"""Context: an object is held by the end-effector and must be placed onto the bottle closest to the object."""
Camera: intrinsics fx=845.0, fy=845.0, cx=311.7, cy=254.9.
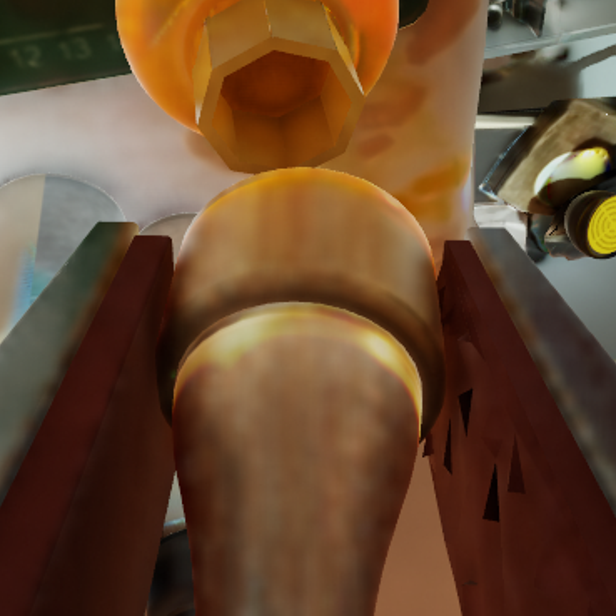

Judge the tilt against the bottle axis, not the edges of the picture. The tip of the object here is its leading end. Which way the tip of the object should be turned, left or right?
It should be turned to the left.
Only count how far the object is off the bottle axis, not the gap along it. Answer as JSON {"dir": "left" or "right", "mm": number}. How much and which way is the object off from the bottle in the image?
{"dir": "left", "mm": 1.1}
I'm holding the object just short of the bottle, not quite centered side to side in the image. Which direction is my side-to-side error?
Leftward.
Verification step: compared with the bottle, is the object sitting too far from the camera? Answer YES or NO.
YES
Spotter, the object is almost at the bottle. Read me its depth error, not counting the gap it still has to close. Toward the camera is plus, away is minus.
-3.1 mm
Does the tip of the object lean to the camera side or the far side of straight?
It leans to the far side, by 9°.
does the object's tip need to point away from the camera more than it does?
no
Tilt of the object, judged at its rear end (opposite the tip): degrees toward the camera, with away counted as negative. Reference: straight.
9°
